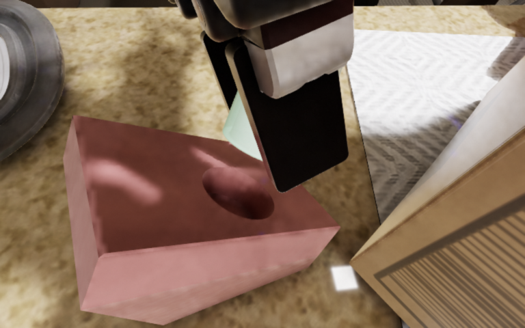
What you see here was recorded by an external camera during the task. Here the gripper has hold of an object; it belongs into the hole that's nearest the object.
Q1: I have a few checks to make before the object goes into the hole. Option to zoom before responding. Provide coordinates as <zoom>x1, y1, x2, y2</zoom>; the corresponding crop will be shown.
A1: <zoom>180, 80, 350, 250</zoom>
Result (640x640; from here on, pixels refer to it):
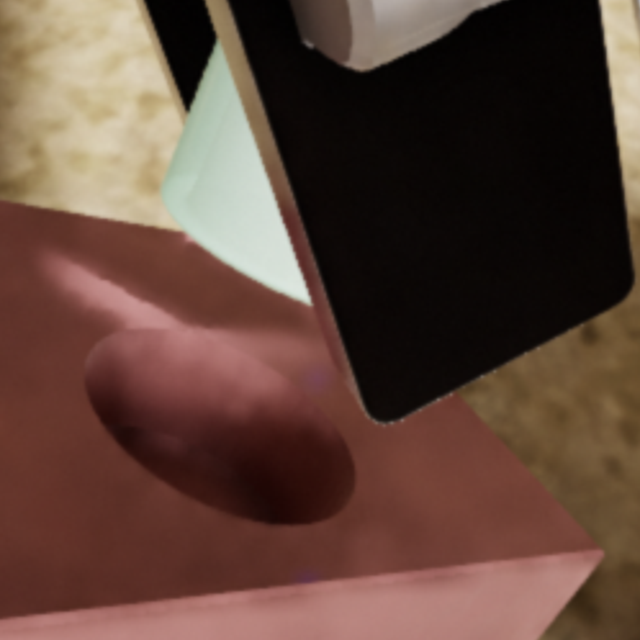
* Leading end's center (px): (299,248)
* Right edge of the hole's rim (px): (354,489)
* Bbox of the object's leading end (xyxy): [157, 178, 435, 329]
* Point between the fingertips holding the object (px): (391,239)
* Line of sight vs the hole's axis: 60 deg
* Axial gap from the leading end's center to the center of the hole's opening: 17.7 mm
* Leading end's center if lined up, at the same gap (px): (317,254)
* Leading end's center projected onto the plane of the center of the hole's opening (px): (207,414)
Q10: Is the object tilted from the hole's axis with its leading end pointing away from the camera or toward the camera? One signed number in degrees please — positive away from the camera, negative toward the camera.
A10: -3
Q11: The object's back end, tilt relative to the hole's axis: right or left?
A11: Left
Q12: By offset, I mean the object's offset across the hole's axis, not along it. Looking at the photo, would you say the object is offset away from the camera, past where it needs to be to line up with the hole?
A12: No
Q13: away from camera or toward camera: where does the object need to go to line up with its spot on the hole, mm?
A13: away from camera, 0.9 mm
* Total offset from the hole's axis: 1.8 mm
